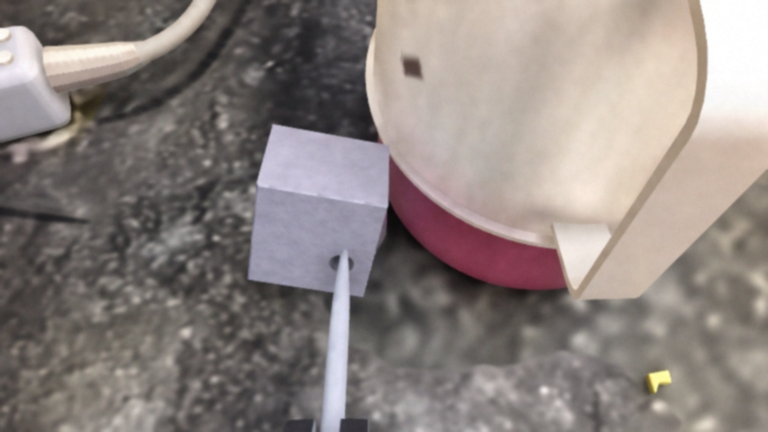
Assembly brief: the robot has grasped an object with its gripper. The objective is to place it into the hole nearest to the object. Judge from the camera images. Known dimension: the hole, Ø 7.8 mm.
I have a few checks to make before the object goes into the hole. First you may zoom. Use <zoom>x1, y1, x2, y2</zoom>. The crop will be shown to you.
<zoom>270, 200, 380, 310</zoom>
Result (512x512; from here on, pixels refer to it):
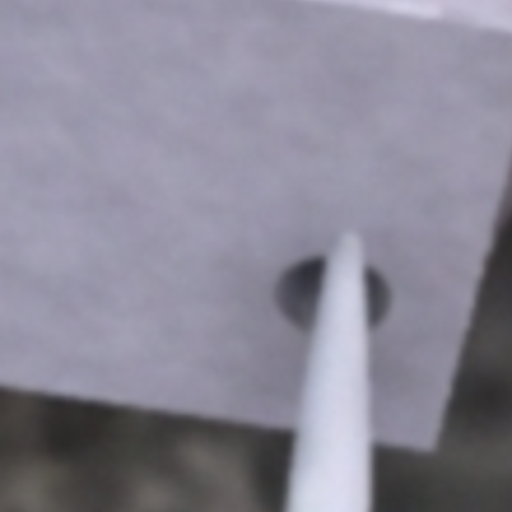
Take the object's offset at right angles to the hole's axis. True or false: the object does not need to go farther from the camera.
False
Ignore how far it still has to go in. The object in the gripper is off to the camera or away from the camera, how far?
To the camera, 6 mm.
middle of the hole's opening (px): (333, 296)
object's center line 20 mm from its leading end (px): (331, 459)
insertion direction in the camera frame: [0.02, -0.65, 0.76]
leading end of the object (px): (346, 244)
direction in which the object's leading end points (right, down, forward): [0.00, -0.68, 0.73]
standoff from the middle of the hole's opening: 0 mm
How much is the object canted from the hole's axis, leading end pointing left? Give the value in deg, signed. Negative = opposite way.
+1.0
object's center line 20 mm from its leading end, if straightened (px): (326, 453)
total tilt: 2.1°
